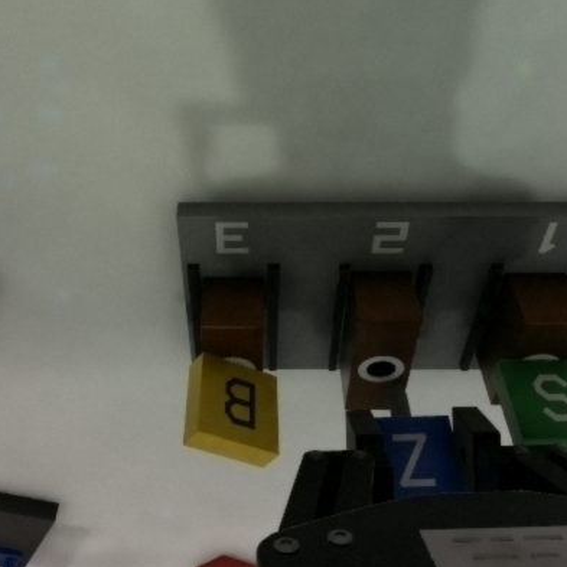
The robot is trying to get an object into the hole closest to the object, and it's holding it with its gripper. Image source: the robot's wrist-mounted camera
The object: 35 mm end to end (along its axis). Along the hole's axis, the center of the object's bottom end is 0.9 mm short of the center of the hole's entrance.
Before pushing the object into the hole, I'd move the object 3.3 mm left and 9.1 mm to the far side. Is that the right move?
No. That move goes the wrong way. Swing the object's back end 5° to the near side, pivoting on its leading end. Move the object 3.3 mm left and 9.1 mm to the near side. Then push it straight in.
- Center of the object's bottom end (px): x=395, y=386
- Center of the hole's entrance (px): x=381, y=369
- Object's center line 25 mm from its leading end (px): x=412, y=473
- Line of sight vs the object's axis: 65°
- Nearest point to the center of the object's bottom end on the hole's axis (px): x=381, y=371
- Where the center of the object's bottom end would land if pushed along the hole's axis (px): x=394, y=383
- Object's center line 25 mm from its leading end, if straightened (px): x=410, y=470
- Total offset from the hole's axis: 9.7 mm
